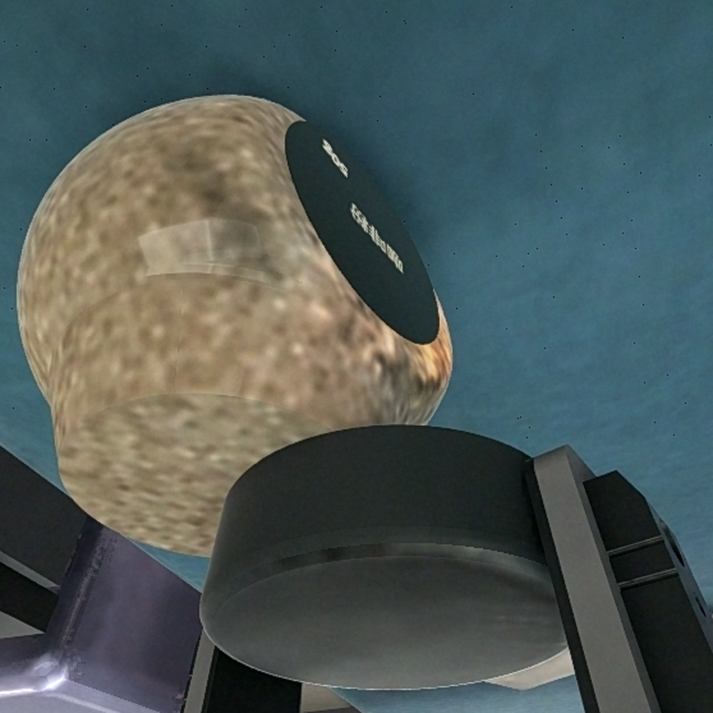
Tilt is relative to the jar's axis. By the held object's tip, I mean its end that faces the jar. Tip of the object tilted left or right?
Right
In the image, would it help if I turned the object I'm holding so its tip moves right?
No
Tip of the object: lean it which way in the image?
Left
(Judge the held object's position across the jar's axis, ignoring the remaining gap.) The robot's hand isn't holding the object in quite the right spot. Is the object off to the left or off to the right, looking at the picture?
It's off to the right.
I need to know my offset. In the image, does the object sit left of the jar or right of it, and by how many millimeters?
Right of it, 32 mm
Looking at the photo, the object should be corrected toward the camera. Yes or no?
Yes
